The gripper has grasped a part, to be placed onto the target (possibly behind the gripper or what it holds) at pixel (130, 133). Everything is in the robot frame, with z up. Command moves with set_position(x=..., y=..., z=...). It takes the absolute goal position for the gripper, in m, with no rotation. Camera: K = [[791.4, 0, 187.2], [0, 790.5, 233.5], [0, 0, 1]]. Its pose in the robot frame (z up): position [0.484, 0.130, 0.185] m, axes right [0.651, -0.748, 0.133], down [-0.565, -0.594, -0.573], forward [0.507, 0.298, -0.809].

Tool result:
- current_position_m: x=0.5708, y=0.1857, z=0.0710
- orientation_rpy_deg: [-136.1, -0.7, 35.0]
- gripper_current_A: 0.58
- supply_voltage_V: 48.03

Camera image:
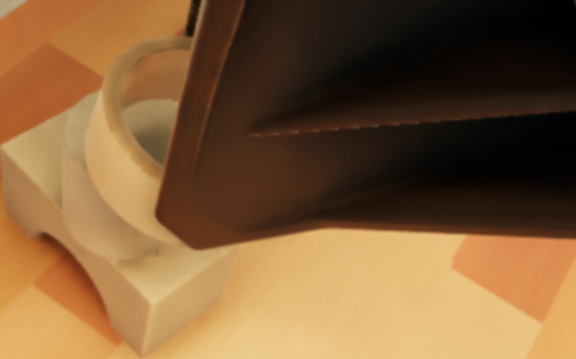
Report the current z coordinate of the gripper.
0.0710 m
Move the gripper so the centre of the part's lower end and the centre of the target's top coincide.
set_position(x=0.5739, y=0.2023, z=0.0640)
